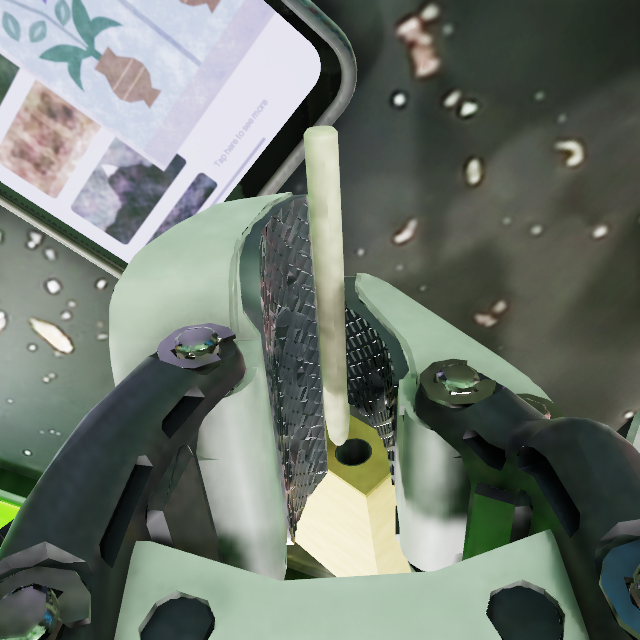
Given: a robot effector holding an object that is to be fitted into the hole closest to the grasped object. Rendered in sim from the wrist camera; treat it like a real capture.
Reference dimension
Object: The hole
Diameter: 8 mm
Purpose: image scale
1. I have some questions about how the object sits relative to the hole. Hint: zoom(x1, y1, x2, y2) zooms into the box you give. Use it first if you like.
zoom(250, 310, 420, 480)
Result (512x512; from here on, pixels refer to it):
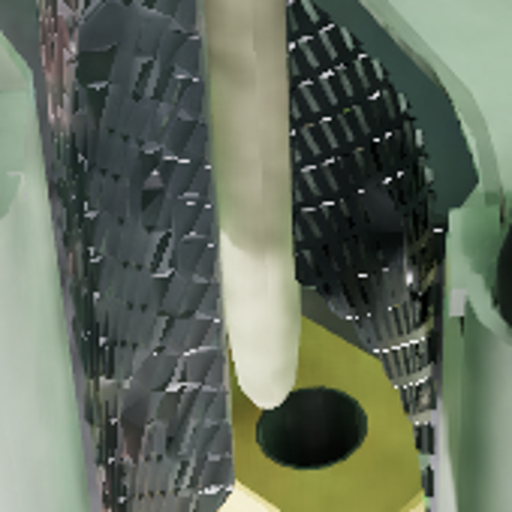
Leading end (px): (268, 399)
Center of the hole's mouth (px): (311, 427)
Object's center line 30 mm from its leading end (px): (247, 73)
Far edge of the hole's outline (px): (304, 390)
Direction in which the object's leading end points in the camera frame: [0.06, 0.86, 0.51]
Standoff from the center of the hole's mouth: 1.9 mm
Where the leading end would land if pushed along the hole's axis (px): (271, 417)
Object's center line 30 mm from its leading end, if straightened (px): (213, 87)

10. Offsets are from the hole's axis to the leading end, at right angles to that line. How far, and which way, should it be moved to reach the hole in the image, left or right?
2.9 mm right

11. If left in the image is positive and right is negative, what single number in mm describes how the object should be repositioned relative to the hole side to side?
-2.9 mm

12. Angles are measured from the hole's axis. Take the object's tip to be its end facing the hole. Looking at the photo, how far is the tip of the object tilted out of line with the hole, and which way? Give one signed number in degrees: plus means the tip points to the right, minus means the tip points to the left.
-5°

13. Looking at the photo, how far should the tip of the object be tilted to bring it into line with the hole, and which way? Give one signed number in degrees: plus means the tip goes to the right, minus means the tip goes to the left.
5°

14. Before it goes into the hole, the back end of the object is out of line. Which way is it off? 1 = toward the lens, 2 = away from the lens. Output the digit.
2

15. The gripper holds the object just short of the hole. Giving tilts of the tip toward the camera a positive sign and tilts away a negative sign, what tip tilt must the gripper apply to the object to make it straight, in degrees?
-2°

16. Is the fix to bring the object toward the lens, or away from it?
Toward the lens, 1.8 mm.
